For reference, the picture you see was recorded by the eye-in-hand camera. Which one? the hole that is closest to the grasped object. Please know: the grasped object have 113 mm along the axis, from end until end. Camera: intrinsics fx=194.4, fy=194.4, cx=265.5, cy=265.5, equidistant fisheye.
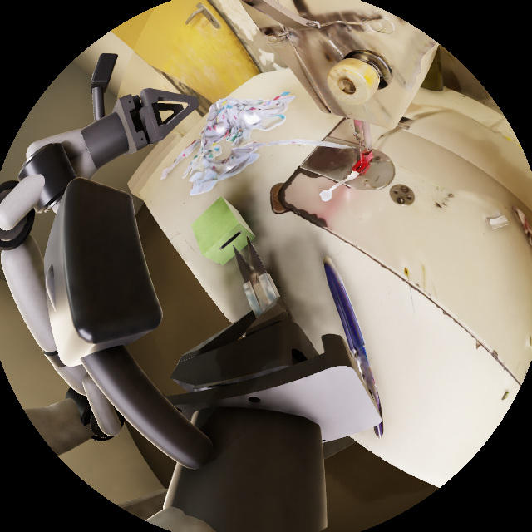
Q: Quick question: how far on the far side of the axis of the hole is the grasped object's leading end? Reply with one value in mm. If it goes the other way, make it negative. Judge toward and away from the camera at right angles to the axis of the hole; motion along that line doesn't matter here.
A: -2.1

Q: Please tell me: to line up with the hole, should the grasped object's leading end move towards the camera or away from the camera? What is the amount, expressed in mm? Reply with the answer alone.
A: away, 2.1 mm

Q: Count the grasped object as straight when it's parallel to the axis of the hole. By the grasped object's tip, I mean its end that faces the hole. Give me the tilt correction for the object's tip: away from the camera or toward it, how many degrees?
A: Away from the camera, 11°

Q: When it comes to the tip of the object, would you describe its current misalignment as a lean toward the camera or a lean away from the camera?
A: Toward

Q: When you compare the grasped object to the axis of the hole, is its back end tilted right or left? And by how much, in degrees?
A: left, 7°

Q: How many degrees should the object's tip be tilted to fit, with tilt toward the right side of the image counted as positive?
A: -7°
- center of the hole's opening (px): (230, 240)
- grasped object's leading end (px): (239, 239)
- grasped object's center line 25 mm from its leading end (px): (249, 263)
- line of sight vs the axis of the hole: 49°
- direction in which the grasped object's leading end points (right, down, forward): [-0.39, -0.86, 0.32]
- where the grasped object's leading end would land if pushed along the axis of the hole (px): (236, 235)
